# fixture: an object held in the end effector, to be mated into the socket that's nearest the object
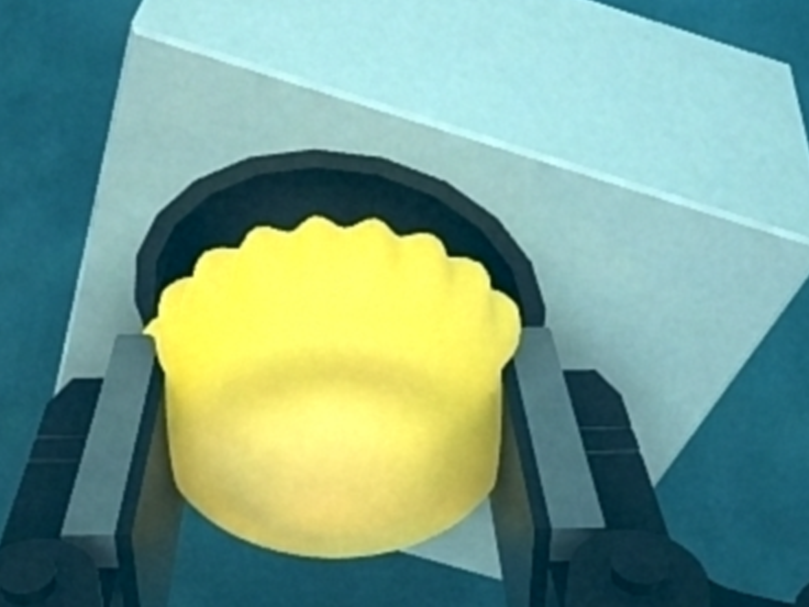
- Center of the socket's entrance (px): [336, 316]
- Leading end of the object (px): [335, 348]
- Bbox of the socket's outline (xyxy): [155, 167, 523, 439]
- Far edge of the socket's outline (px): [313, 436]
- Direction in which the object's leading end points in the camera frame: [0.00, -0.64, 0.76]
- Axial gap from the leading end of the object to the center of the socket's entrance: 7.6 mm
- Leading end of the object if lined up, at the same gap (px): [328, 358]
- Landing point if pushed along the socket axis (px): [343, 305]
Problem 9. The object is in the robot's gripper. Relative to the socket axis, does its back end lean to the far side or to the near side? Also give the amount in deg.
Near side, 1.1°
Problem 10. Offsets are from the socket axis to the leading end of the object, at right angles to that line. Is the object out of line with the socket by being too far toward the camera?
Yes
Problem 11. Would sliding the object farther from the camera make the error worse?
No
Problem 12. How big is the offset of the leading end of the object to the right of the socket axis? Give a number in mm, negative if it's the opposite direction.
0.6
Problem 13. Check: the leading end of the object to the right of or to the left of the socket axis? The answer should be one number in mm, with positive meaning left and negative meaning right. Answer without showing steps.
-0.6
